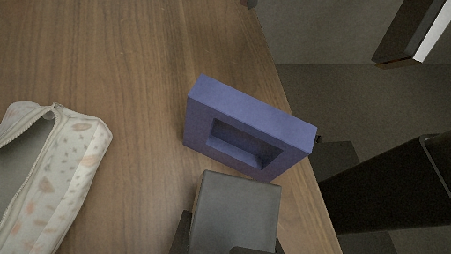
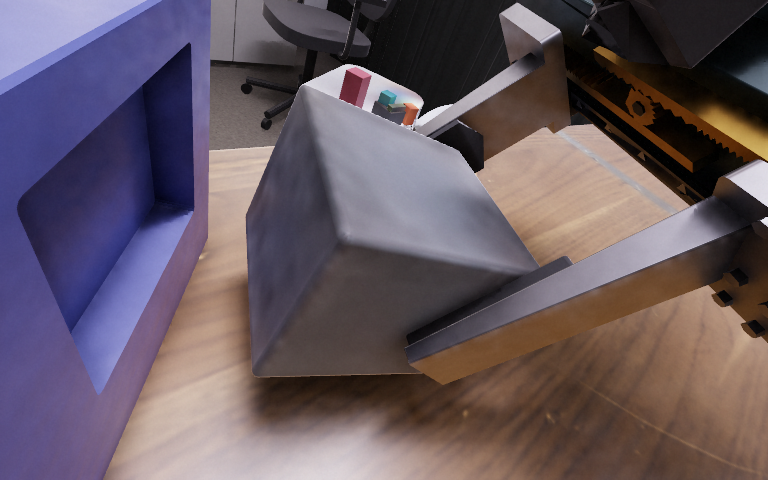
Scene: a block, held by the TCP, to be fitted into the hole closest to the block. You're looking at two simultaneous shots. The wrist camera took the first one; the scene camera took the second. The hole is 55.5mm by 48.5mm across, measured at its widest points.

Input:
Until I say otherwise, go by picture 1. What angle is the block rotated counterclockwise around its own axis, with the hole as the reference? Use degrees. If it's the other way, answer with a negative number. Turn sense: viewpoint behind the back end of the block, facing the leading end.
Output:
-2

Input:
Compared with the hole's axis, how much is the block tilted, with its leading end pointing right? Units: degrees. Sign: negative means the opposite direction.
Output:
-12

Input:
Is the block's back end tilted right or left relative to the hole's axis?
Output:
Right

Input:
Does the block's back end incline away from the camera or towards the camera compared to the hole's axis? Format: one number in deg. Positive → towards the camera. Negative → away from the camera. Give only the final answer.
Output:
-14

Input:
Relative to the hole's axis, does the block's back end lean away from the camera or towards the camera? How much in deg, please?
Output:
14 deg away

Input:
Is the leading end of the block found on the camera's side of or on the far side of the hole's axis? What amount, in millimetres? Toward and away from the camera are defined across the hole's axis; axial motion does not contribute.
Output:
4 mm to the far side

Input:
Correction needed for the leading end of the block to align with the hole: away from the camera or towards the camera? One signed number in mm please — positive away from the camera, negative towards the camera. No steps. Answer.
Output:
-4
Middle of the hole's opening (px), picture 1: (240, 146)
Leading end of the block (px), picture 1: (237, 179)
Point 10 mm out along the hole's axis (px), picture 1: (235, 157)
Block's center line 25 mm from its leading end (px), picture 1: (231, 213)
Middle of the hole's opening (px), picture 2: (147, 208)
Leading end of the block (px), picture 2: (276, 222)
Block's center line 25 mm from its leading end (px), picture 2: (365, 240)
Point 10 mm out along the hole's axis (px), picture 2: (201, 219)
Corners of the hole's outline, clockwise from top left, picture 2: (13, 203), (191, 40), (194, 210), (98, 397)
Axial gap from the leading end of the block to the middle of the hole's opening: 25 mm
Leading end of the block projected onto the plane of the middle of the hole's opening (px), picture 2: (163, 198)
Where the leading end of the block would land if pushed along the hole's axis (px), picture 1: (247, 152)

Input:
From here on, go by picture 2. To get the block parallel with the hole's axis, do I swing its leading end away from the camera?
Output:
Yes

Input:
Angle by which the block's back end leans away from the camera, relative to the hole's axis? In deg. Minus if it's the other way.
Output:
+18
